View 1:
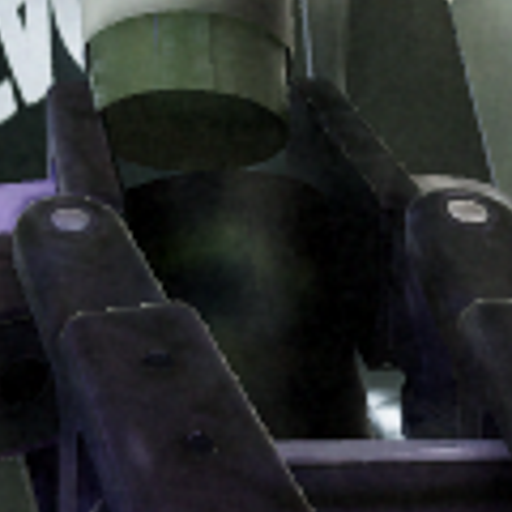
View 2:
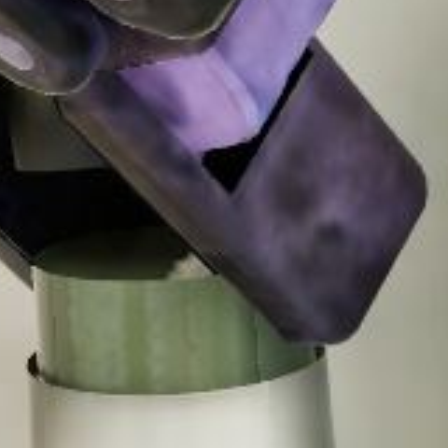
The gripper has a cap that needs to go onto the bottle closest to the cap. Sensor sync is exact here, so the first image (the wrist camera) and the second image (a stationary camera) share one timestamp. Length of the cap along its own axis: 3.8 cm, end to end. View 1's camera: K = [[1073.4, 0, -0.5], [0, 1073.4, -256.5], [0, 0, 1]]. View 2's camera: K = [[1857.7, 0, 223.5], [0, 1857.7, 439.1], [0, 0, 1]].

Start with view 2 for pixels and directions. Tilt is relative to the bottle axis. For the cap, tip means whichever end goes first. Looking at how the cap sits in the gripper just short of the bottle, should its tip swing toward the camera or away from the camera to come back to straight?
Its tip should swing 4° away from the camera.
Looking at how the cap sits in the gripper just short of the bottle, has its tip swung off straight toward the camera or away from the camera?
Its tip has swung 4° toward the camera.
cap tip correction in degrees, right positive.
-4
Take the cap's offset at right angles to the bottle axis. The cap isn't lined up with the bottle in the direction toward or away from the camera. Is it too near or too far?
Too far
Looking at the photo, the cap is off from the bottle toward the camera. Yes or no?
No
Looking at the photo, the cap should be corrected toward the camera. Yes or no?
Yes
